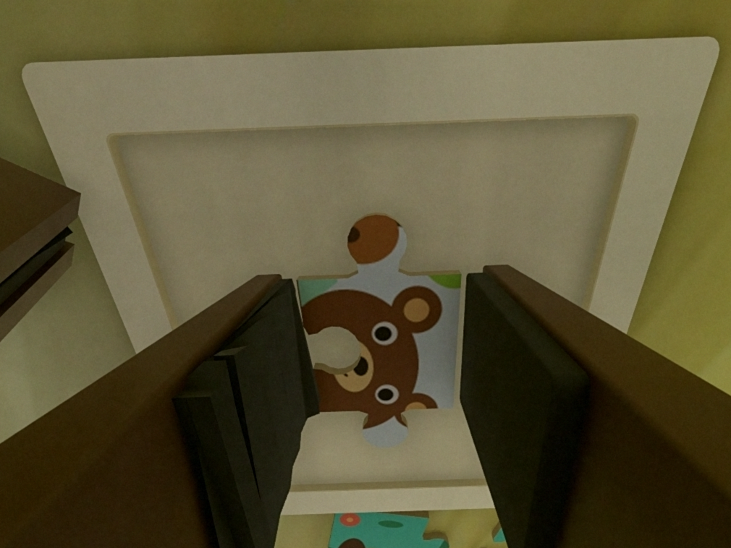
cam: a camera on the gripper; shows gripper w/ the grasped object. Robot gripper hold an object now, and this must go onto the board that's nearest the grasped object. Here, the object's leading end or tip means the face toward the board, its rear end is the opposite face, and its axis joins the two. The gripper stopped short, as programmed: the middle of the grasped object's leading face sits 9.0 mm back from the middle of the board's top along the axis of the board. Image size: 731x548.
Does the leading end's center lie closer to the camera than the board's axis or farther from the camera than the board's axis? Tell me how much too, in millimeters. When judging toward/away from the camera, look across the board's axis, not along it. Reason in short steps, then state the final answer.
Leading end at [381, 344], board at [380, 349]
Gap along the axis ≈ 9.0 mm
Pushed straight on, it lands at [381, 324]
Its miss has a component of 25.0 px closer to the camera
Scale that way ≈ 3.92 px/mm
Offset = 25.0 / 3.92 = 6.4 mm
Answer: 6.4 mm closer

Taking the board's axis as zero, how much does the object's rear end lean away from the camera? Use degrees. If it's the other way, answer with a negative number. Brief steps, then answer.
Leading end at [381, 344]
10 mm back along its center line: [381, 370]
If it were straight, that would be at [382, 371]
The difference has a component of 1.6 px closer to the camera
At about 4.75 px/mm, that's 1.6 / 4.75 = 0.3 mm
Its rear end leans asin(0.3 / 10) = 2° that way, so its leading end points farther from the camera
Answer: -2

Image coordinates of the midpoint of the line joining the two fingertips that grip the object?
[384, 343]

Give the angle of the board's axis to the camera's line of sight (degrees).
30

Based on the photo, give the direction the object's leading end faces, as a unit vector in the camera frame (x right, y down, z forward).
[0.00, -0.46, 0.89]
